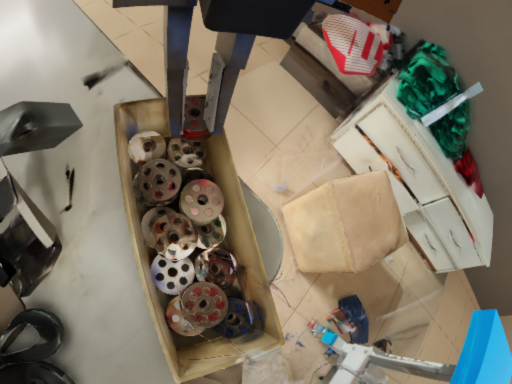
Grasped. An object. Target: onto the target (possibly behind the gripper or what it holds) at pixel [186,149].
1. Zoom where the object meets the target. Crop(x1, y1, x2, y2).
crop(120, 60, 230, 170)
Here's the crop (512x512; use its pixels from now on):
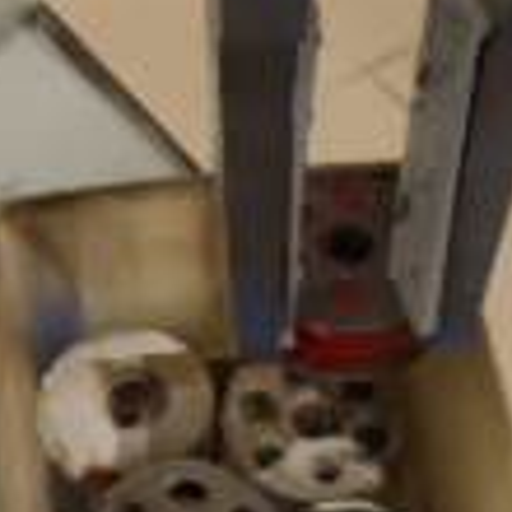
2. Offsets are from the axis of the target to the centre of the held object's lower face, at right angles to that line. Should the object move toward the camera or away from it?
toward
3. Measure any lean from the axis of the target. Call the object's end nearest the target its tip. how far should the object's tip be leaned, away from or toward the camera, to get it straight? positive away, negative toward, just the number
+7.3°
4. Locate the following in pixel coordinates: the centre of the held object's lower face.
(339, 303)
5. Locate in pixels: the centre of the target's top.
(311, 417)
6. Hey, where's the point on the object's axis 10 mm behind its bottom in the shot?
(348, 250)
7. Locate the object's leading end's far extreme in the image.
(358, 232)
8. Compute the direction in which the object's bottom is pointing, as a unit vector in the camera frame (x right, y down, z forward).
[-0.31, 0.43, 0.85]
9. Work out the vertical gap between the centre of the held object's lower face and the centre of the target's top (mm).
21 mm
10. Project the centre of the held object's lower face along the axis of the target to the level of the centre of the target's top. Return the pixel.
(320, 380)
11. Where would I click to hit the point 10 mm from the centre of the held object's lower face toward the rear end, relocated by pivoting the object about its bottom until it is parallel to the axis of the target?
(351, 259)
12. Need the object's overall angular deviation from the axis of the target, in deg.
7.9°
